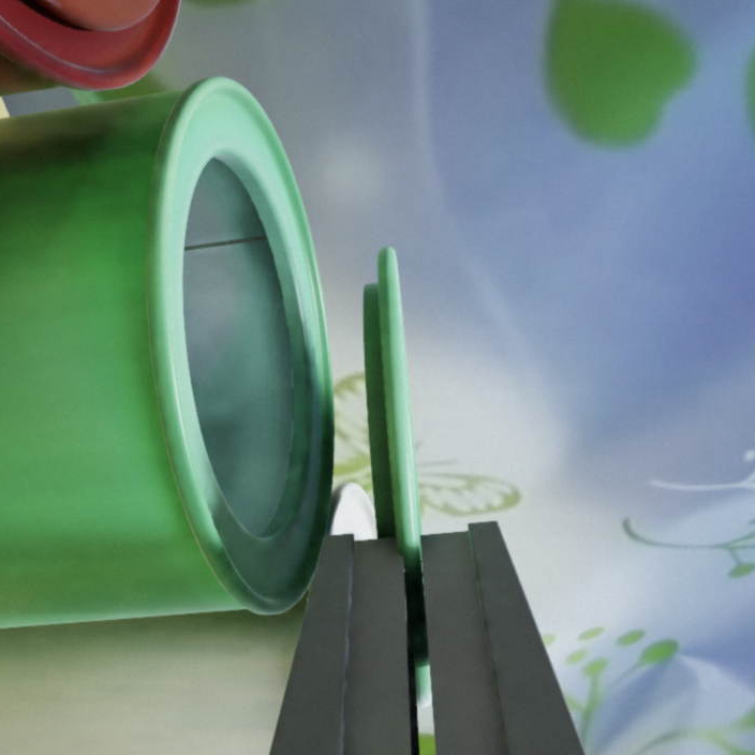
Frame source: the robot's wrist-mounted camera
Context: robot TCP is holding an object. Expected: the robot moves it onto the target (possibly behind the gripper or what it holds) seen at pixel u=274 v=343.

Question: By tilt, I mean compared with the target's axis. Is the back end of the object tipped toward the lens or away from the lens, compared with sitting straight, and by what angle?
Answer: Away from the lens, 7°
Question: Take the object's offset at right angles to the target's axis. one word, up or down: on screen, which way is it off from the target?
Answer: down
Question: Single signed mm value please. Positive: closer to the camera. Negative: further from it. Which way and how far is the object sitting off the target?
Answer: -3.3
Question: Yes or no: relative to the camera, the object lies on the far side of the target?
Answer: Yes
